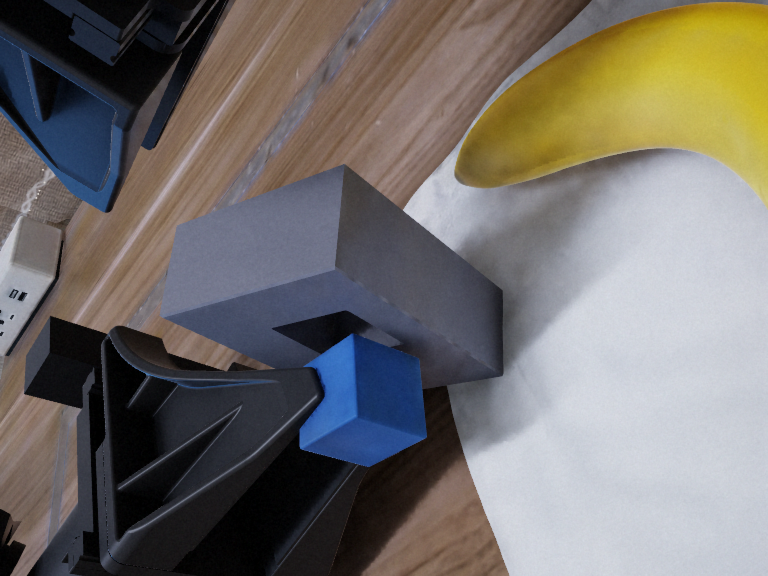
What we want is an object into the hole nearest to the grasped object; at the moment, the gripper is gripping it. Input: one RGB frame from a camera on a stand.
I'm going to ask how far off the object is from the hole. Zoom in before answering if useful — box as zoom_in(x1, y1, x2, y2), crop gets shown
zoom_in(180, 220, 520, 560)
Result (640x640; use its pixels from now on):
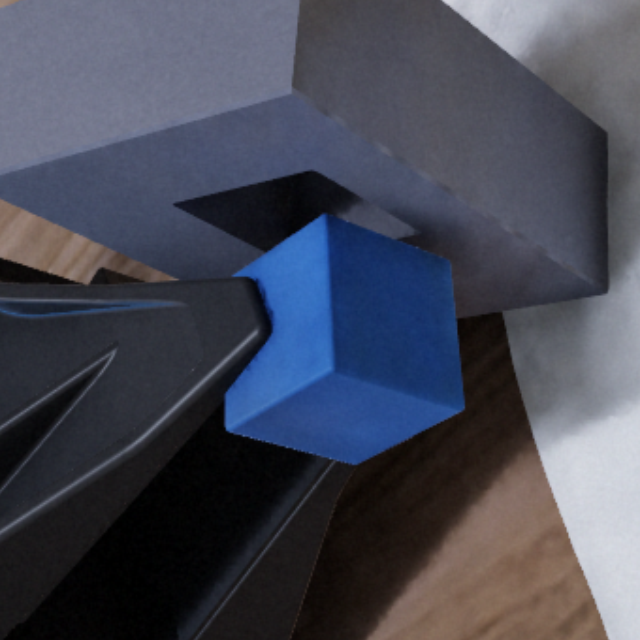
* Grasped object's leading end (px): (337, 269)
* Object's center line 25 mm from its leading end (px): (344, 417)
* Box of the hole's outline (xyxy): [170, 169, 422, 261]
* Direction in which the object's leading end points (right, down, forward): [-0.06, -0.83, 0.56]
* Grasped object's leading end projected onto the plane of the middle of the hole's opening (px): (339, 236)
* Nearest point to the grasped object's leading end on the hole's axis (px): (294, 252)
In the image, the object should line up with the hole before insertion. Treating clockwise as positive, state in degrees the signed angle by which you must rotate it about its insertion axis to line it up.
+14°
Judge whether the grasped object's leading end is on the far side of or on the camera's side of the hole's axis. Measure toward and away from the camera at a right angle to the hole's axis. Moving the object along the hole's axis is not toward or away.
Far side
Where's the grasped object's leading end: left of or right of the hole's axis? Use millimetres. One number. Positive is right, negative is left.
+6.8
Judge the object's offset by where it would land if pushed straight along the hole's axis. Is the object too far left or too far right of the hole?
right
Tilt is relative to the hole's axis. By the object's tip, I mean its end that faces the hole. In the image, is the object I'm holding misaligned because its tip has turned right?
No
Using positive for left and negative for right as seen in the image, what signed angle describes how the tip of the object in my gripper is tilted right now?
6°
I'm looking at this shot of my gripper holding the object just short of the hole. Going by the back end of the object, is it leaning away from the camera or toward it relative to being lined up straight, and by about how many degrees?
Toward the camera, 9°
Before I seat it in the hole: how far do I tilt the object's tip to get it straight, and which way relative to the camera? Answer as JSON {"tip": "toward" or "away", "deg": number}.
{"tip": "toward", "deg": 9}
